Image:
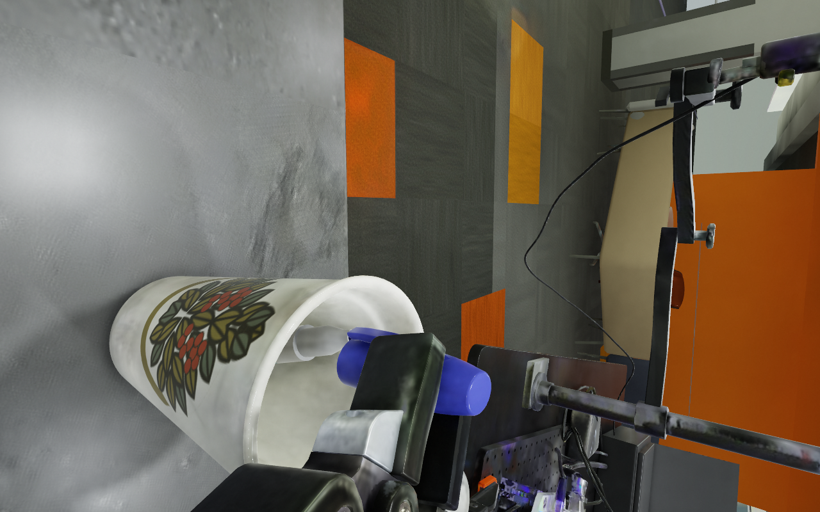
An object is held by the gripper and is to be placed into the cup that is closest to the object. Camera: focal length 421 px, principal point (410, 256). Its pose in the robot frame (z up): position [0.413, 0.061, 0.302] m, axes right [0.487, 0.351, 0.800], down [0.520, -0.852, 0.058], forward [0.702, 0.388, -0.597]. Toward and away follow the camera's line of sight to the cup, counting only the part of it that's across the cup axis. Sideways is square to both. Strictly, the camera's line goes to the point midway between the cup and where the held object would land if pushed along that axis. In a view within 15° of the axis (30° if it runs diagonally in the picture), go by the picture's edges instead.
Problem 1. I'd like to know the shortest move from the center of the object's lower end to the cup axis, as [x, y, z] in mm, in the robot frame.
[13.7, -10.6, 0.0]

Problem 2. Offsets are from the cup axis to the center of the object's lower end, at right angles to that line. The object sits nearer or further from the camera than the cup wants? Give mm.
Nearer, 12 mm.

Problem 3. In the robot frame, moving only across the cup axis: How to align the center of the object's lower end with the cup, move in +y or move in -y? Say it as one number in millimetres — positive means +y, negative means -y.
-11

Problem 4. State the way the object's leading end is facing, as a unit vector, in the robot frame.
[0.08, 0.01, -1.00]

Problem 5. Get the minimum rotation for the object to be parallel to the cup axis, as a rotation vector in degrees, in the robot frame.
[0, 4, 0]

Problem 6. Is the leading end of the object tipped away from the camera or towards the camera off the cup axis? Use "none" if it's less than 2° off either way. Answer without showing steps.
away

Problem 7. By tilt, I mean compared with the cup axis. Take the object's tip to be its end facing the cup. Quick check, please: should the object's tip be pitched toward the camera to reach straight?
Yes

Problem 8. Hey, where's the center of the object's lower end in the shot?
(356, 360)

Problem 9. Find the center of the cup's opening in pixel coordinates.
(359, 398)

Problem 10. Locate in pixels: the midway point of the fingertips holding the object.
(427, 361)

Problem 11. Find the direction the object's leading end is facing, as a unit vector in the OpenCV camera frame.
[-0.76, -0.02, 0.65]

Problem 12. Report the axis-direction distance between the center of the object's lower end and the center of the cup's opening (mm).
4

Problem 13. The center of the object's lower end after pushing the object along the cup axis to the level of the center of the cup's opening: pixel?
(348, 358)
